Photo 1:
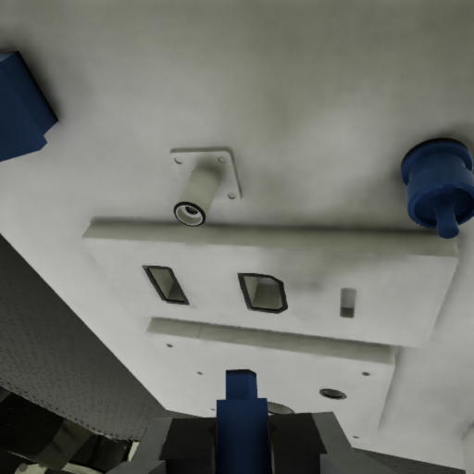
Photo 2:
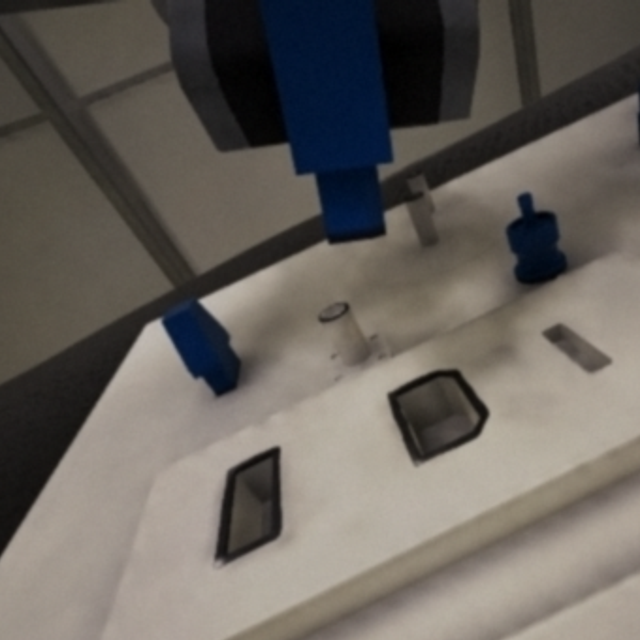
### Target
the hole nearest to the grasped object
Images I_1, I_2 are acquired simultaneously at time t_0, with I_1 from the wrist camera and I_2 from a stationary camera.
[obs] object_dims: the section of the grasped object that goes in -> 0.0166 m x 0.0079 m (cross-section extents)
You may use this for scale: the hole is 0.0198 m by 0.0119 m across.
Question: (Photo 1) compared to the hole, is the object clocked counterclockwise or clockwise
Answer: clockwise
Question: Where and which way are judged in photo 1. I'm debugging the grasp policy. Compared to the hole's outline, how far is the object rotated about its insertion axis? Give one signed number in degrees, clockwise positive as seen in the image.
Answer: 8°
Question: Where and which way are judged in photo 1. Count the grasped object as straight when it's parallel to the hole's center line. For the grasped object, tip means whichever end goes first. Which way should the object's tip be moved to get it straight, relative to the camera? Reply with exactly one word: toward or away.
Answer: toward
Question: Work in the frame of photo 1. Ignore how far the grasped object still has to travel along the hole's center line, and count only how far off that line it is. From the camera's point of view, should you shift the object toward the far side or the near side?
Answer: The far side
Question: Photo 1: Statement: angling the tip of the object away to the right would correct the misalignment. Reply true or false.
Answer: true
